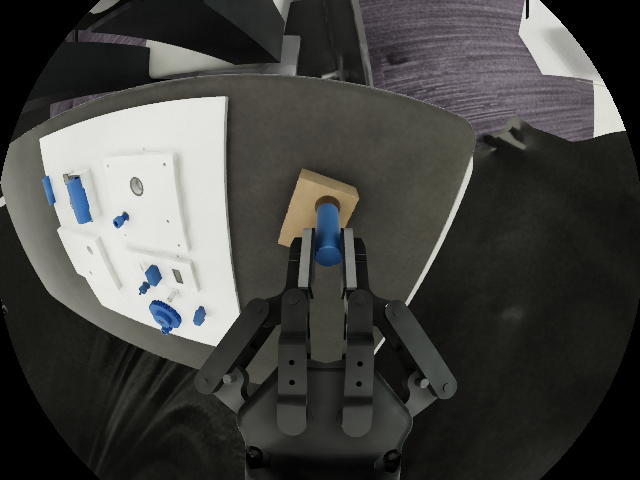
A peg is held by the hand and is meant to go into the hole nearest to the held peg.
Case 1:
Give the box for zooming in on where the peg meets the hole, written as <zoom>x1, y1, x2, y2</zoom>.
<zoom>280, 180, 380, 280</zoom>
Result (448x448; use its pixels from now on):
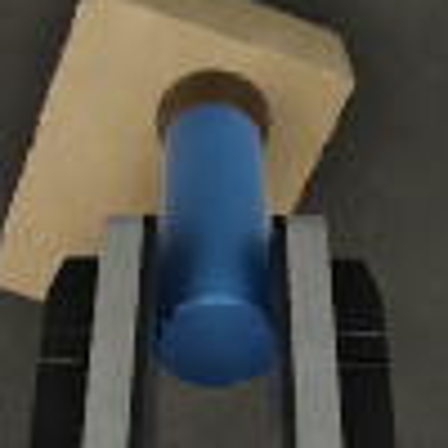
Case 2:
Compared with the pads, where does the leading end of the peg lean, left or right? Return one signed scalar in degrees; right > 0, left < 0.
-1
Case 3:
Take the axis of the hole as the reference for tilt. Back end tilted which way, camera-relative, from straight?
Away from the camera.
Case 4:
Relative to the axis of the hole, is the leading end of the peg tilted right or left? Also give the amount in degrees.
Left, 1 deg
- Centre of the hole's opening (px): (213, 122)
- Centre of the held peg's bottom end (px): (212, 142)
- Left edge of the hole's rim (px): (154, 123)
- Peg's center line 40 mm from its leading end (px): (215, 297)
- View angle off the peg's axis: 31 deg
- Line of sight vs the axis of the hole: 25 deg
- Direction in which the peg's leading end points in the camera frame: [0.02, -0.62, 0.78]
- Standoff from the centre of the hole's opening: 7.6 mm
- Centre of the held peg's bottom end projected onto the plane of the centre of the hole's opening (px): (212, 123)
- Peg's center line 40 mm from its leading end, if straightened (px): (212, 277)
